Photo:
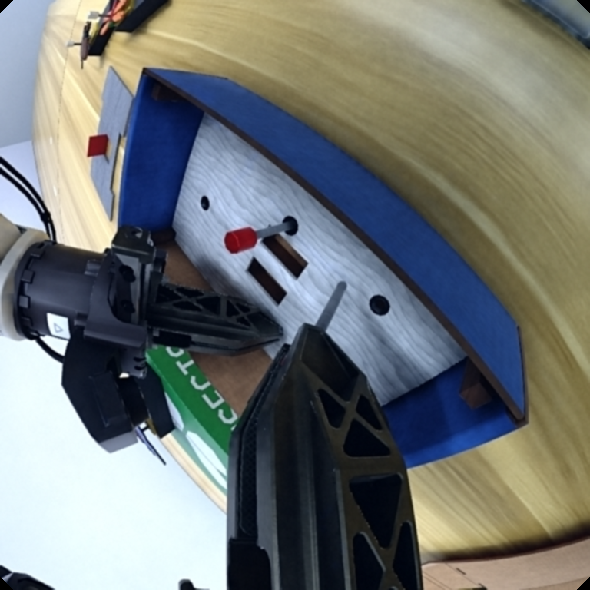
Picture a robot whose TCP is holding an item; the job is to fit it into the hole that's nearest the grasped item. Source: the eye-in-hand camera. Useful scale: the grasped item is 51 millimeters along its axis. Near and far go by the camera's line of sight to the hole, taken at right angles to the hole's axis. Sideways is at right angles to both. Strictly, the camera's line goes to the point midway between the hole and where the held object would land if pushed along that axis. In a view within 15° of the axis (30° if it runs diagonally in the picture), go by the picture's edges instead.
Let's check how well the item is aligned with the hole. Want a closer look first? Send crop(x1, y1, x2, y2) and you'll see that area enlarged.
crop(280, 160, 440, 320)
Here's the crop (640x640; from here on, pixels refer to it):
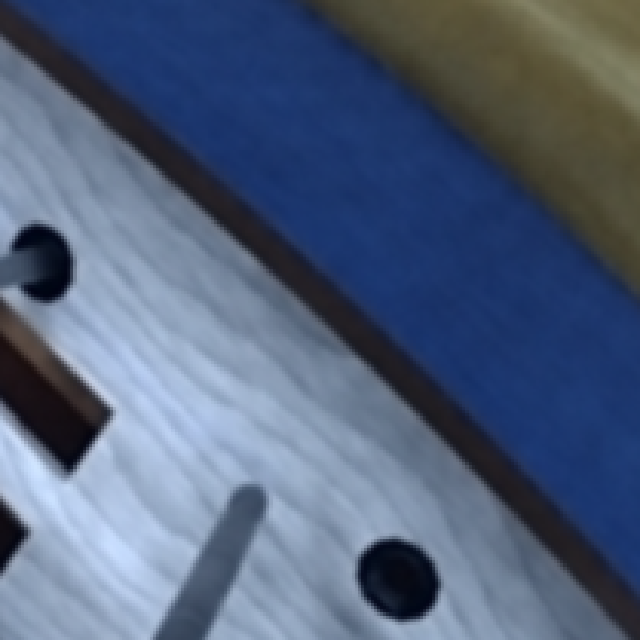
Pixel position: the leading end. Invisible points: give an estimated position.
(256, 488)
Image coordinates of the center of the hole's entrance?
(397, 580)
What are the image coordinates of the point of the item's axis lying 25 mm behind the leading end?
(186, 626)
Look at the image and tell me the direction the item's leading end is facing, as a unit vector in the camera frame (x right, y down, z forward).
[0.37, -0.49, 0.79]
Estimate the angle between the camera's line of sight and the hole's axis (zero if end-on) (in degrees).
32°
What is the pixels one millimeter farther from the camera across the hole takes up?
7.6
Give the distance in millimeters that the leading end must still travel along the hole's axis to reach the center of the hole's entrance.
14.4 mm
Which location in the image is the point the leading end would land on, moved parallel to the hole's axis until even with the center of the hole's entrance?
(315, 447)
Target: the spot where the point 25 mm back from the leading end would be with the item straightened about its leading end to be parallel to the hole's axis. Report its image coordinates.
(117, 585)
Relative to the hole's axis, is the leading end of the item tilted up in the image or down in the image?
Up
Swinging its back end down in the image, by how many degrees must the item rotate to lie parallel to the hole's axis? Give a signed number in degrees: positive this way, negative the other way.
-15
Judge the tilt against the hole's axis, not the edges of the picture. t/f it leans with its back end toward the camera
true
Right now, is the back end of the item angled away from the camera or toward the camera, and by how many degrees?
Toward the camera, 5 degrees
